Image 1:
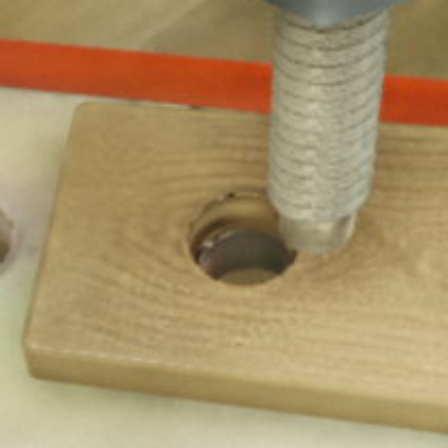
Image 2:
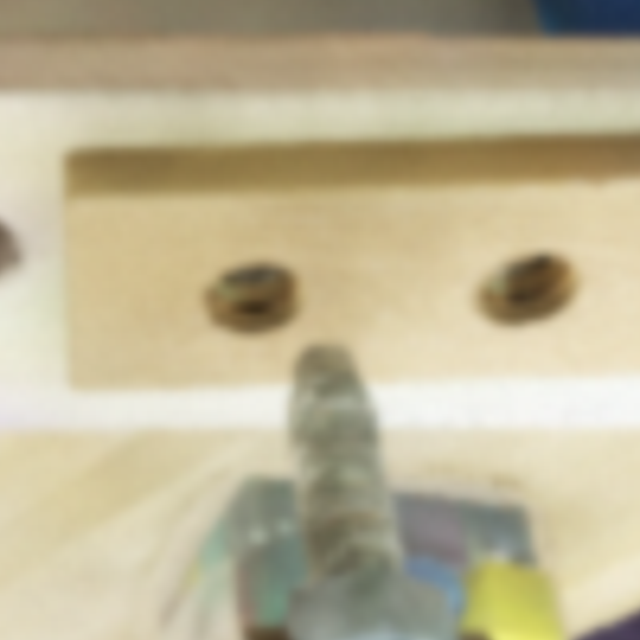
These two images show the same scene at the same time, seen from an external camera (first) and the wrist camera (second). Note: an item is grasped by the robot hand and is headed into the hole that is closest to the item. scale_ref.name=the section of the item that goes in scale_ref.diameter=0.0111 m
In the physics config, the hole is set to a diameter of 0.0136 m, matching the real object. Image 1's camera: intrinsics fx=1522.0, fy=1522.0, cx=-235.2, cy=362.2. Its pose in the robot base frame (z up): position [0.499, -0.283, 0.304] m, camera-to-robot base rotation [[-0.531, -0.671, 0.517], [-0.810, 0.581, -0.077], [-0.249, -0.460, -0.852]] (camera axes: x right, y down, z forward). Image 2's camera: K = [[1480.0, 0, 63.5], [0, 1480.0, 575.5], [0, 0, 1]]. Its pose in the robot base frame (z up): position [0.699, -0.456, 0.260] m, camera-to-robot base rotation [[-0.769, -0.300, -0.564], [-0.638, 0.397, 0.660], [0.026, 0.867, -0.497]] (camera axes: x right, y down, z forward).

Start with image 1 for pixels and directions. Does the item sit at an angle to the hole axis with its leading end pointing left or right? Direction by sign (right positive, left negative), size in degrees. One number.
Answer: 1

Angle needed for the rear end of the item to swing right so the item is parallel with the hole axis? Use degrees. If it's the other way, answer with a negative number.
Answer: 1
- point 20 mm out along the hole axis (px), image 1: (247, 147)
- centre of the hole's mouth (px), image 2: (255, 301)
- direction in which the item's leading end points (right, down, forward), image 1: [0.24, 0.58, 0.78]
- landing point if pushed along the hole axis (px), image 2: (317, 314)
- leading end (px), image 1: (315, 230)
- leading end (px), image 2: (323, 363)

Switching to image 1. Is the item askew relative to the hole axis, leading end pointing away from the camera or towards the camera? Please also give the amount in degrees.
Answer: 8 degrees towards

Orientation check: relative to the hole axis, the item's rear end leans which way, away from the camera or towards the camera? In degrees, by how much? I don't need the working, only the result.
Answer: 8 degrees away
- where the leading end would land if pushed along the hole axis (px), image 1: (311, 266)
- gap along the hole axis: 8 mm
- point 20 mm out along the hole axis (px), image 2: (269, 423)
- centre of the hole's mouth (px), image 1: (243, 238)

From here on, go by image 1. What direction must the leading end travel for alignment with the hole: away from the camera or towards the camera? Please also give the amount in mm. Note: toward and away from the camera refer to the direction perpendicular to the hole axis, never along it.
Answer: 4 mm away
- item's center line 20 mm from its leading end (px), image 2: (340, 475)
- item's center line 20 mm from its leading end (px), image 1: (323, 113)
